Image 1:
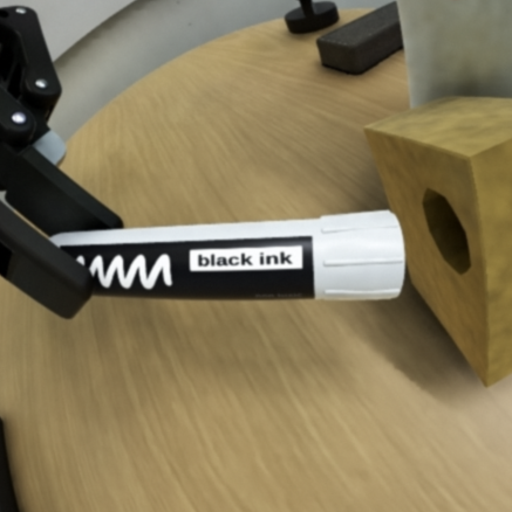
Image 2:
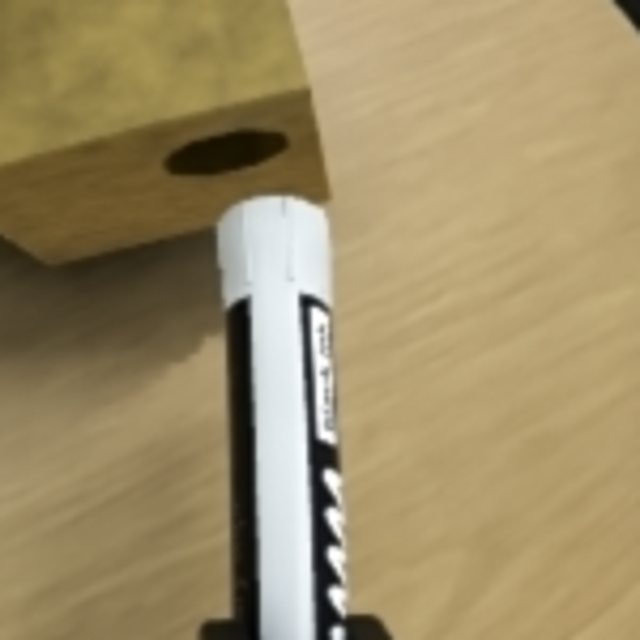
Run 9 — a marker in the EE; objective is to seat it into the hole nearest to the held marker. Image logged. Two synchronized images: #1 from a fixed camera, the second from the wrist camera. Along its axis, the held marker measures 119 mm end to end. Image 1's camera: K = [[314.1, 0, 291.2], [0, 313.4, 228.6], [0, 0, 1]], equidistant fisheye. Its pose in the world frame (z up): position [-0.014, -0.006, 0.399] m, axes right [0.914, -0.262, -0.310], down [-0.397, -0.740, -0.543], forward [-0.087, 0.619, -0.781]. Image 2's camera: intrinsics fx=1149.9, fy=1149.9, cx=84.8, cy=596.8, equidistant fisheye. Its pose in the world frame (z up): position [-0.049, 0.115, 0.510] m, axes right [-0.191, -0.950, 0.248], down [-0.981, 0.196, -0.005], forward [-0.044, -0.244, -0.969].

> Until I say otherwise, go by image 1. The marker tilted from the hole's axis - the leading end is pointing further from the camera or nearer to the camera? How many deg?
Further, 5°
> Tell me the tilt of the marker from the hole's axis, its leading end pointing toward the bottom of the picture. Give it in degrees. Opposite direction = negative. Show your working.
Leading end at [393, 255]
50 mm back along its center line: [175, 262]
If it were straight, that would be at [196, 333]
The difference has a component of 71.7 px toward the top of the picture
At about 4.15 px/mm, that's 71.7 / 4.15 = 17.3 mm
Its rear end leans asin(17.3 / 50) = 20° that way, so its leading end points toward the bottom of the picture
So: 20
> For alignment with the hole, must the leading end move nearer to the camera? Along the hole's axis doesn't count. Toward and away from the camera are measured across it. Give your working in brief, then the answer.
Image 1: leading end at [393, 255], hole at [445, 232]
Image 2: leading end at [272, 226], hole at [225, 153]
Let g be the gap along the axis, d the offset away from image 1's camera, and s the offset downward in image 1
s ≈ -0.3 mm
In image 1 it looks 12.6 mm out along the axis: 0.94 g + 0.35 d = 12.6
In image 2 it looks 5.1 mm across the axis (right is positive): -0.79 d + 0.61 s = 5.1
Solving: g = 15.9 mm, d = -6.7 mm
So: No
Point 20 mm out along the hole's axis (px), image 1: [374, 264]
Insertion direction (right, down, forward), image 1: [0.91, -0.40, -0.09]
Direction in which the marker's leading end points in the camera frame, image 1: [1.00, -0.04, -0.07]
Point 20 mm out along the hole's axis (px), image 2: [249, 259]
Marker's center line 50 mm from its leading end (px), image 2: [285, 499]
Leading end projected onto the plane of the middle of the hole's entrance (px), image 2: [252, 140]
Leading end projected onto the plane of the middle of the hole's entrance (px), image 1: [453, 226]
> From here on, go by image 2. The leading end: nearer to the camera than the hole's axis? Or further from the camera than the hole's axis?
Nearer
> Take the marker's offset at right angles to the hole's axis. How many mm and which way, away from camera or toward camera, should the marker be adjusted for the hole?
4.3 mm away from the camera.
